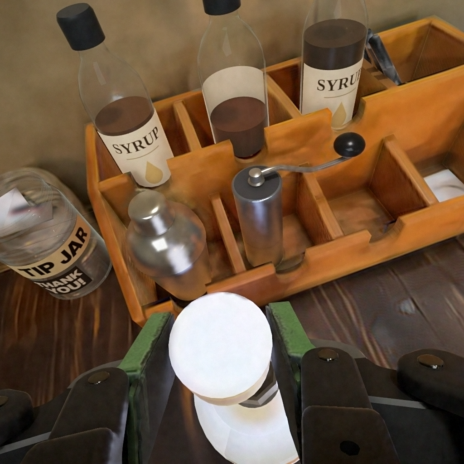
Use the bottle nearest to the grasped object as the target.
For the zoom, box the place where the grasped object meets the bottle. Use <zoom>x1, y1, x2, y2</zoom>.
<zoom>160, 280, 310, 430</zoom>
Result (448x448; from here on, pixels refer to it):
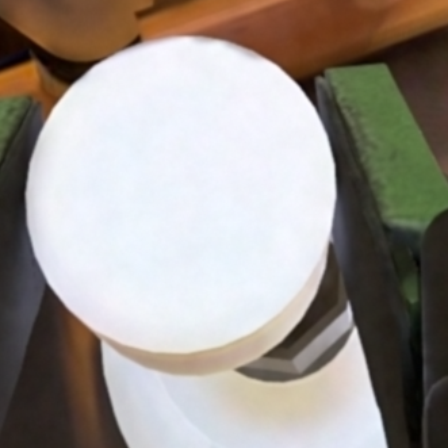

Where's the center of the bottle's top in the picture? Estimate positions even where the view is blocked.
[263, 260]

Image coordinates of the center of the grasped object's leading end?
[193, 223]

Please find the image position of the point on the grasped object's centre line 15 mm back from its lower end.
[182, 188]

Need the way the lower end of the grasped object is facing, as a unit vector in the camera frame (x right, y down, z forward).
[0.06, 0.58, 0.81]

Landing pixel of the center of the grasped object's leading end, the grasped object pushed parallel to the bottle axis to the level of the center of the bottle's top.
[227, 273]

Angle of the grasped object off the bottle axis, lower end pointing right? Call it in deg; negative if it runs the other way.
-5

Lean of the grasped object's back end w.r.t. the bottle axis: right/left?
Right

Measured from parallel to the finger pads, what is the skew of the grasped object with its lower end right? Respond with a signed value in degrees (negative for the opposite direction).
1

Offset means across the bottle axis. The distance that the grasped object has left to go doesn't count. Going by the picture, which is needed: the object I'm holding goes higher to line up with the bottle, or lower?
higher

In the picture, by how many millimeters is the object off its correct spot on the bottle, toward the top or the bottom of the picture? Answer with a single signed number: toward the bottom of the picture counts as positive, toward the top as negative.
+1.6 mm

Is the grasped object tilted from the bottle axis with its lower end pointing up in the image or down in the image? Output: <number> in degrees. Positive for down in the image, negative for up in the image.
1

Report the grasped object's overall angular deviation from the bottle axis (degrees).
5
